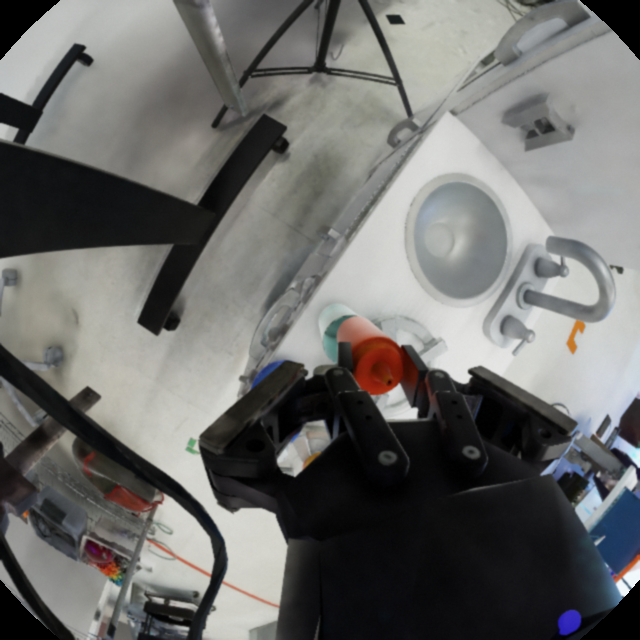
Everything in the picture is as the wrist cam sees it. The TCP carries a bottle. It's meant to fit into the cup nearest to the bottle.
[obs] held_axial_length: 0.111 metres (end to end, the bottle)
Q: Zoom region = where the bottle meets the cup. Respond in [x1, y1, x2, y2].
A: [300, 280, 480, 460]
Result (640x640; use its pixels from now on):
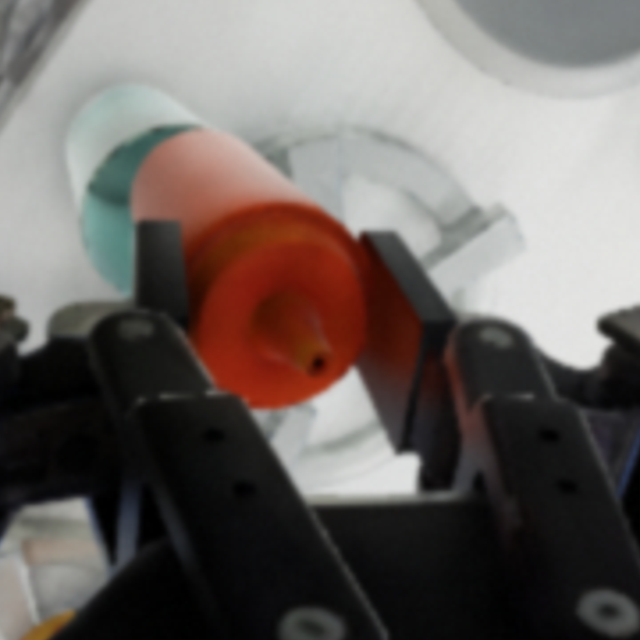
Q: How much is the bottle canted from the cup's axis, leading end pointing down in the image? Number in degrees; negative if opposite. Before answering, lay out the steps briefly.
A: Leading end at (201, 199)
50 mm back along its center line: (237, 254)
If it were straight, that would be at (260, 279)
The difference has a component of 25.2 px up in the image
At about 4.81 px/mm, that's 25.2 / 4.81 = 5.2 mm
Its tail end leans asin(5.2 / 50) = 6° that way, so its leading end points down in the image
=> 6
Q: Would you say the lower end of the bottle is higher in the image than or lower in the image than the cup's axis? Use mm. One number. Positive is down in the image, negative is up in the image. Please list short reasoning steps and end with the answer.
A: Leading end at (201, 199), cup at (175, 217)
Gap along the axis ≈ 4.4 mm
Pushed straight in, it lands at (196, 193)
Its miss has a component of 23.0 px up in the image
Scale that way ≈ 3.89 px/mm
Offset = 23.0 / 3.89 = 5.9 mm
=> -5.9
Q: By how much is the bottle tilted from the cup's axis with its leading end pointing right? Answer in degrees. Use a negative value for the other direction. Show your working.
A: Leading end at (201, 199)
50 mm back along its center line: (237, 254)
If it were straight, that would be at (260, 279)
The difference has a component of 24.3 px left
At about 4.97 px/mm, that's 24.3 / 4.97 = 4.9 mm
Its tail end leans asin(4.9 / 50) = 6° that way, so its leading end points right
=> 6
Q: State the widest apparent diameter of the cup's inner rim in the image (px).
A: 181 px
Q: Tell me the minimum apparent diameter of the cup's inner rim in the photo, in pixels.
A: 166 px
